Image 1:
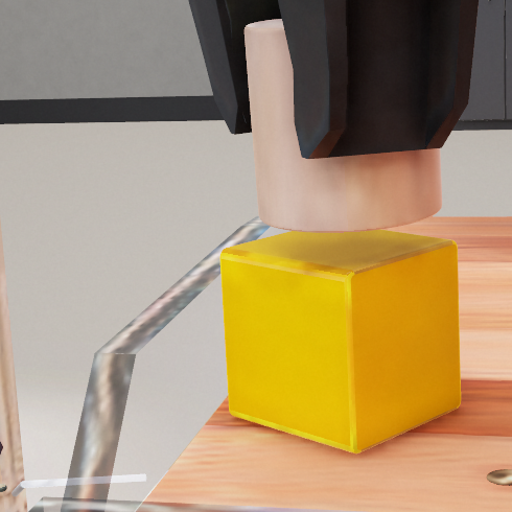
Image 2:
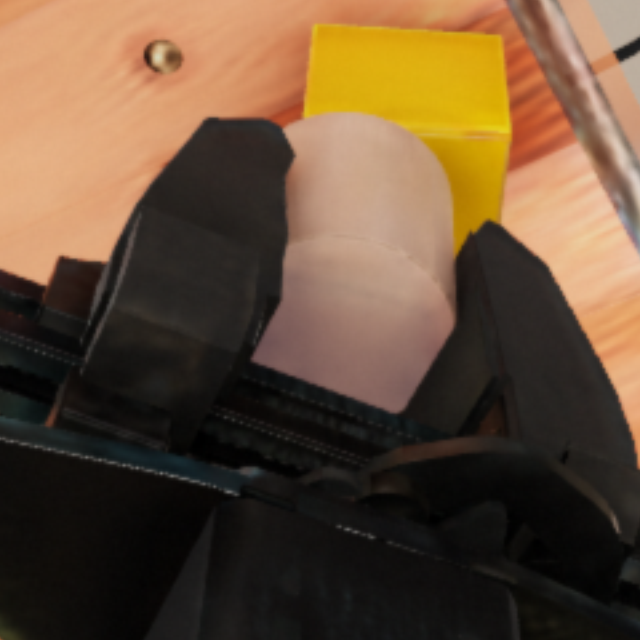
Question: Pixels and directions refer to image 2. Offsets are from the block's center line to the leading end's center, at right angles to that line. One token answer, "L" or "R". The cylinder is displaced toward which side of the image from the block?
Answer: L

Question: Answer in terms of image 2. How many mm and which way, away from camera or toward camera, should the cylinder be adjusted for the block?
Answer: 5 mm away from the camera.

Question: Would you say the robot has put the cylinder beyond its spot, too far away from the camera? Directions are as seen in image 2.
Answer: No

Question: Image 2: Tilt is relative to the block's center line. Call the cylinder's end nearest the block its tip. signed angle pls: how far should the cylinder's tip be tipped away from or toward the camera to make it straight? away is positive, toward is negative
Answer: -2°

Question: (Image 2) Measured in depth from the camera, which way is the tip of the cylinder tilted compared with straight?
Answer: Away from the camera

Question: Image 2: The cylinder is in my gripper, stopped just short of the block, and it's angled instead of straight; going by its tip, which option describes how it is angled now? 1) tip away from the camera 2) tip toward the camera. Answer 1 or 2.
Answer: 1
